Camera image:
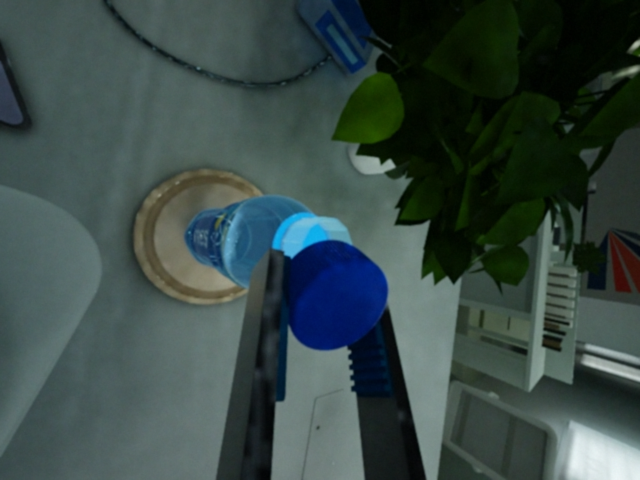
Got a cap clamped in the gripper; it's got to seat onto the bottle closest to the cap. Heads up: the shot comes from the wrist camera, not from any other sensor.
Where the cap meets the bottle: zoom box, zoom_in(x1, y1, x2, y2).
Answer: zoom_in(180, 160, 390, 370)
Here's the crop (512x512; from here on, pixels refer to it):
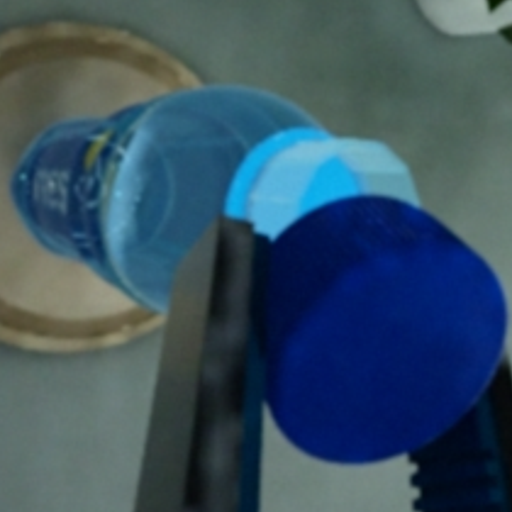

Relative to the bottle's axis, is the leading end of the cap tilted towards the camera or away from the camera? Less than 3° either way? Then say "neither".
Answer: Away

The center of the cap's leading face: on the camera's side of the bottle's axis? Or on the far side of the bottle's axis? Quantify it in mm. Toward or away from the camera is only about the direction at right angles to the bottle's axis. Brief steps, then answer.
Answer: Leading end at [349, 295], bottle at [361, 224]
Gap along the axis ≈ 9.8 mm
Pushed straight on, it lands at [317, 285]
Its miss has a component of 30.4 px towards the camera
Scale that way ≈ 3.79 px/mm
Offset = 30.4 / 3.79 = 8.0 mm
Answer: Camera's side, 8.0 mm

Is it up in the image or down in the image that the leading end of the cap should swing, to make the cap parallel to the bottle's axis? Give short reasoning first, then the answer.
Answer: Leading end at [349, 295]
20 mm back along its center line: [400, 364]
If it were straight, that would be at [432, 318]
The difference has a component of 50.6 px down in the image
At about 6.64 px/mm, that's 50.6 / 6.64 = 7.6 mm
Its rear end leans asin(7.6 / 20) = 22° that way, so its leading end points up in the image
Answer: Down
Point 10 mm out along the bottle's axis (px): [395, 228]
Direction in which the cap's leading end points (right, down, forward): [-0.37, -0.37, 0.85]
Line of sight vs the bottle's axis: 42°
